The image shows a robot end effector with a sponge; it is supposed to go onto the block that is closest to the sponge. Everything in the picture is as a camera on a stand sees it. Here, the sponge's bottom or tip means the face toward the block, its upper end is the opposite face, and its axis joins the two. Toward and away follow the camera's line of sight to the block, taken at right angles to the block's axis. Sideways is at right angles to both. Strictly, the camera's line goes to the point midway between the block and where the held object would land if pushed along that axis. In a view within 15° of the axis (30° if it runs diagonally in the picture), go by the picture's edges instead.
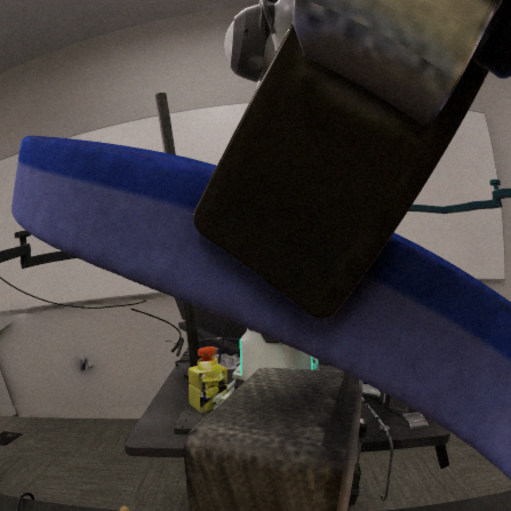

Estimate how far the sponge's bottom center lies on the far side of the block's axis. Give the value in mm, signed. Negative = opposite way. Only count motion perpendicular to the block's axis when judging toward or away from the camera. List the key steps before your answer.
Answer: Bottom at (287, 287), block at (290, 396)
Gap along the axis ≈ 24.6 mm
Pushed straight on, it lands at (290, 393)
Its miss has a component of 3.3 px to the far side
Scale that way ≈ 1.58 px/mm
Offset = 3.3 / 1.58 = 2.1 mm
So: 2.1
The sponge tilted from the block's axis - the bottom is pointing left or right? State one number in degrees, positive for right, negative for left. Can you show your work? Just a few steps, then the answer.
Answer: Bottom at (287, 287)
10 mm back along its center line: (303, 246)
If it were straight, that would be at (283, 242)
The difference has a component of 19.1 px right
At about 4.55 px/mm, that's 19.1 / 4.55 = 4.2 mm
Its upper end leans asin(4.2 / 10) = 25° that way, so its bottom points left
So: -25
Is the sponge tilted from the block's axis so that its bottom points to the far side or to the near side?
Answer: Far side
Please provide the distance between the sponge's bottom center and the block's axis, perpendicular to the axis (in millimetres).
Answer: 2.1 mm
